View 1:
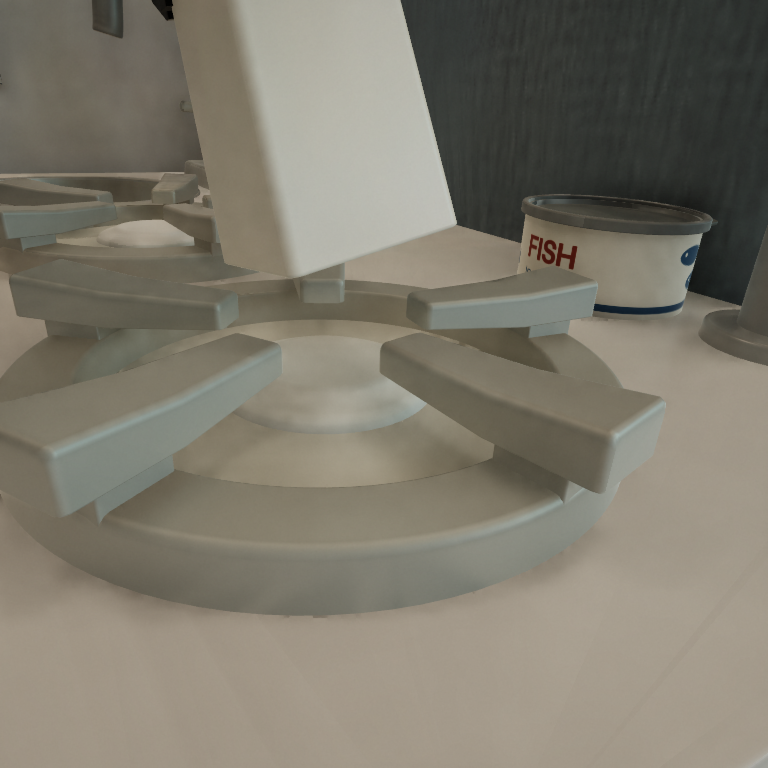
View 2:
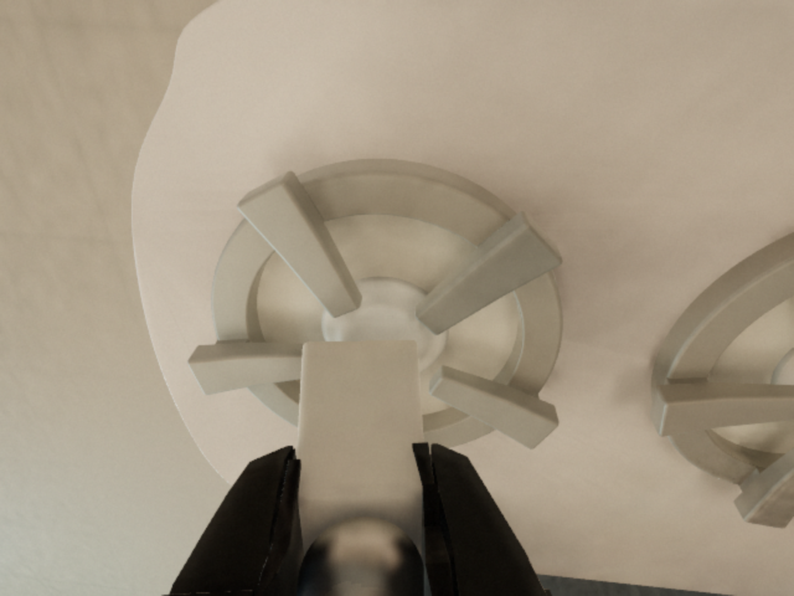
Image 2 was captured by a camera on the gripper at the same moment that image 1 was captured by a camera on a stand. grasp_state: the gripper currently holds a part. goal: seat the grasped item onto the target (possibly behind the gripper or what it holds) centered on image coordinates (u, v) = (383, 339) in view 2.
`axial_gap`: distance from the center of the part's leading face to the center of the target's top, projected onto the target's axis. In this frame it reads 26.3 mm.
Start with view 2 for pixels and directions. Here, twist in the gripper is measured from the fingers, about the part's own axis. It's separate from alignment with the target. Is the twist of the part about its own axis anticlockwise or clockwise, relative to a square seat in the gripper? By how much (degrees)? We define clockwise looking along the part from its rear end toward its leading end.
1° clockwise

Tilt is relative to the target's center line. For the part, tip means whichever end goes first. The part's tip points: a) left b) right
a

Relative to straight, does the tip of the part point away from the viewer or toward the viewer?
away

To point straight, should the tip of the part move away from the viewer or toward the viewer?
toward

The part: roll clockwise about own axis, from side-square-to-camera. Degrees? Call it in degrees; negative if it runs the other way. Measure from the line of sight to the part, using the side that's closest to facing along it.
-1
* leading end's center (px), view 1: (335,245)
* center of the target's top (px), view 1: (326,359)
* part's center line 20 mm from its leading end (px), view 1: (311,140)
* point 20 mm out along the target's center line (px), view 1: (326,271)
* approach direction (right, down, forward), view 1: [-0.05, 0.90, 0.42]
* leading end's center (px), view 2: (361,388)
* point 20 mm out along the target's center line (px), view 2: (376,376)
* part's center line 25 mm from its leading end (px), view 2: (361,439)
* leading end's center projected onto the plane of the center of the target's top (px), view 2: (371,338)
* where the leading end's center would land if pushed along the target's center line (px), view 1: (334,365)

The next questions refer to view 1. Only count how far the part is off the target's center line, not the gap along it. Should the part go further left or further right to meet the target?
left
